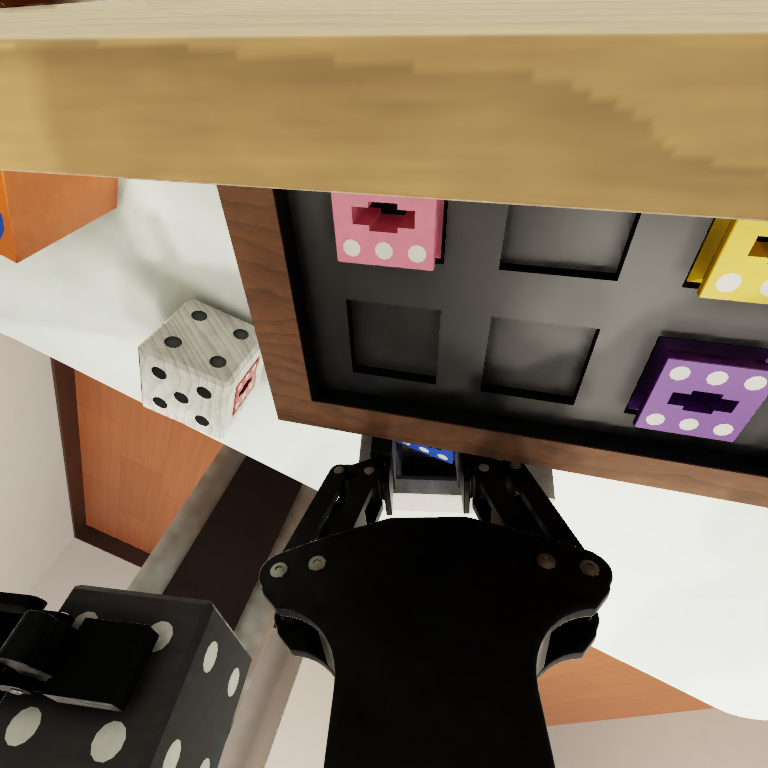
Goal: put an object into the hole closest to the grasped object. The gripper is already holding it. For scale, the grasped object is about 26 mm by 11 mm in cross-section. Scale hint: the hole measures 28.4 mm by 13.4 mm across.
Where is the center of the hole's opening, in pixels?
(429, 460)

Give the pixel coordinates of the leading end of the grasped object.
(428, 443)

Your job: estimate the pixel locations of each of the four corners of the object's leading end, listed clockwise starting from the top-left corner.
(405, 422), (461, 443), (453, 465), (396, 442)

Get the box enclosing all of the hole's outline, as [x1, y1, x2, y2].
[396, 445, 463, 476]

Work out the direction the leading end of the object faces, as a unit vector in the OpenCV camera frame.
[0.09, 0.50, 0.86]

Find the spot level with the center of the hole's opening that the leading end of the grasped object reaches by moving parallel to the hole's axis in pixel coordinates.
(429, 446)

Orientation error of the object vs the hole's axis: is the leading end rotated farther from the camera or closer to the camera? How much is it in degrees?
Closer, 2 deg

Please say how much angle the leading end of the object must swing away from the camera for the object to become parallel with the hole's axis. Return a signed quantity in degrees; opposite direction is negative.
2

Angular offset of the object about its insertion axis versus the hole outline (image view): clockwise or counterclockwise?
clockwise

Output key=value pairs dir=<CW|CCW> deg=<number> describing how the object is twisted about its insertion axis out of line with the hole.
dir=CW deg=20

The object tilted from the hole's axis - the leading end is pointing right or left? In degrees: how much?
Left, 4 deg

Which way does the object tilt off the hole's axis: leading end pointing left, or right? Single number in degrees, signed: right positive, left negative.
-4

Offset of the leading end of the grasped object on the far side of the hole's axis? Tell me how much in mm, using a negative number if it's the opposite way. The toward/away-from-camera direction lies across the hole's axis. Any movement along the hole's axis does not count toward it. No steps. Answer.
6.5

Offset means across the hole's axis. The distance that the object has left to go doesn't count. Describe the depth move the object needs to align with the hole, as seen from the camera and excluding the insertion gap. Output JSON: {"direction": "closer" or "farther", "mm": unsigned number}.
{"direction": "closer", "mm": 6.5}
